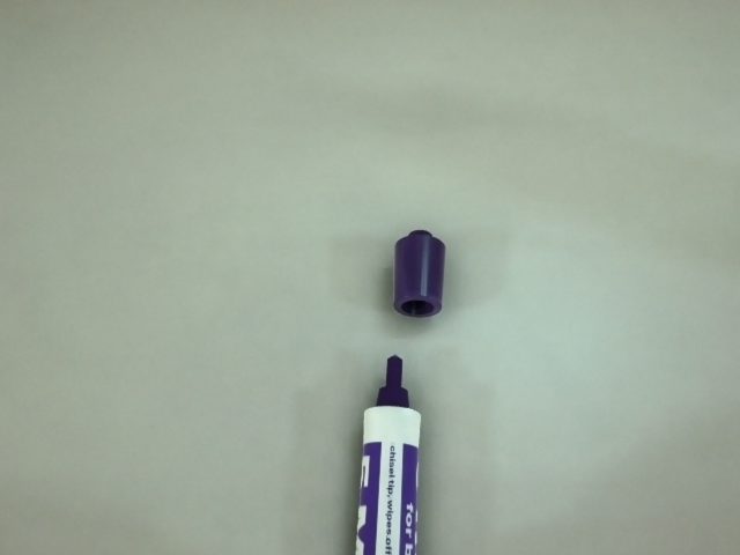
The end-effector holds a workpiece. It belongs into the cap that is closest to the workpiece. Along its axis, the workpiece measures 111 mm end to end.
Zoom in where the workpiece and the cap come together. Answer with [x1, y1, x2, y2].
[330, 240, 530, 440]
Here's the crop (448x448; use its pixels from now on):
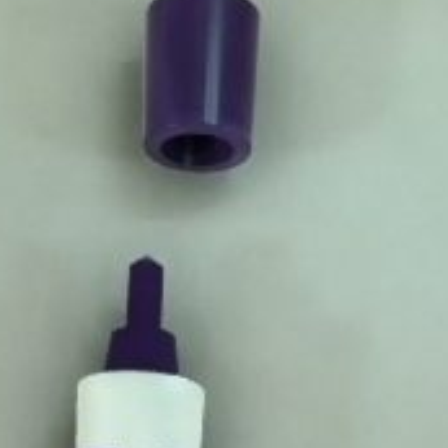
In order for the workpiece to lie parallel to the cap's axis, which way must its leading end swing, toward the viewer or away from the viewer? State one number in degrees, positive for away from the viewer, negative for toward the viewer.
0
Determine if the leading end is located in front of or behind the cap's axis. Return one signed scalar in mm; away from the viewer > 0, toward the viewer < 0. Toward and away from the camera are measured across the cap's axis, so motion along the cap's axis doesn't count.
-1
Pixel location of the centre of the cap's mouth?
[197, 150]
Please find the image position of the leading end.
[147, 254]
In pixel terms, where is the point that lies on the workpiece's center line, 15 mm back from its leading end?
[142, 357]
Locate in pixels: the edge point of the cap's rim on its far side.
[195, 166]
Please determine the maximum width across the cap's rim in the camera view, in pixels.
75 px
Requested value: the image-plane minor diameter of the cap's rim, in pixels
33 px
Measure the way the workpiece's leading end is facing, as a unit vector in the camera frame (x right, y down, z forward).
[0.07, -0.87, 0.49]
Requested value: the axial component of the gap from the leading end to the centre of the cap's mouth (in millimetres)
17 mm
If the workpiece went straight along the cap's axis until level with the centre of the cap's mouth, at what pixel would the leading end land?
[153, 146]
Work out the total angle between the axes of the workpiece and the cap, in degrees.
1 degree
